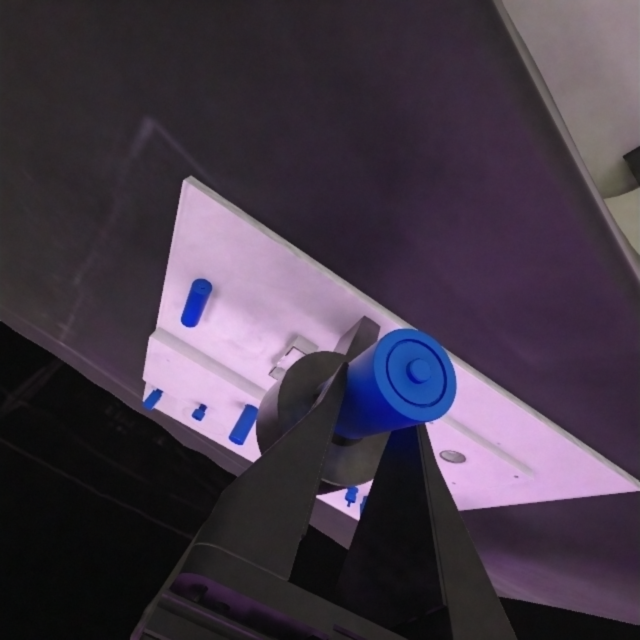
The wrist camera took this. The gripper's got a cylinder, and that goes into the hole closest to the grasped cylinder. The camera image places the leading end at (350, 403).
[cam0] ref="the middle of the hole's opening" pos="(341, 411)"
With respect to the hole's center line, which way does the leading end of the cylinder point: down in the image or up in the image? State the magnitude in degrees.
Up, 2 degrees
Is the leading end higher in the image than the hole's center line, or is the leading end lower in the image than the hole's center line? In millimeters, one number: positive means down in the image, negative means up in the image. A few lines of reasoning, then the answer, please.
Leading end at (350, 403), hole at (341, 411)
Gap along the axis ≈ 7.5 mm
Pushed straight in, it lands at (343, 408)
Its miss has a component of 1.2 px up in the image
Scale that way ≈ 2.04 px/mm
Offset = 1.2 / 2.04 = 0.6 mm
So: -0.6
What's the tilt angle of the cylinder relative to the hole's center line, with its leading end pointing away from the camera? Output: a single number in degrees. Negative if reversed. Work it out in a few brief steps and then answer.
If it were straight, the cylinder would be seen about 38° from end-on
It's seen about 26° from end-on
Its tail end leans 38 - 26 = 12° closer to the camera, so its leading end points farther from the camera
So: +12
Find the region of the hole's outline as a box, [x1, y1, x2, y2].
[311, 379, 369, 446]
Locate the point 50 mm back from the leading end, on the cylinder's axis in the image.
(404, 377)
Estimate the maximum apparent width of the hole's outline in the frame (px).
70 px
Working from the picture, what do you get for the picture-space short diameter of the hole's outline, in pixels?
55 px
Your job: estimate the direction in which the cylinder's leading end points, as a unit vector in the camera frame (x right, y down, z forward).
[-0.31, 0.41, 0.86]
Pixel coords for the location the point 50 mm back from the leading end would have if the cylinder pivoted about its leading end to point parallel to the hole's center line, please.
(419, 361)
